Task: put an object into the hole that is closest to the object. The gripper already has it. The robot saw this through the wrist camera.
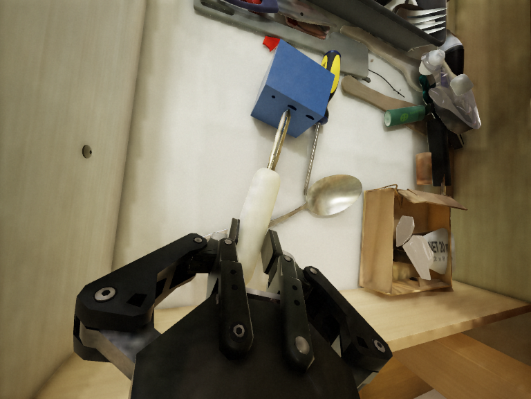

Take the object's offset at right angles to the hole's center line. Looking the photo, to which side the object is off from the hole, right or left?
Left

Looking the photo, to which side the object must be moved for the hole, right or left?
Right
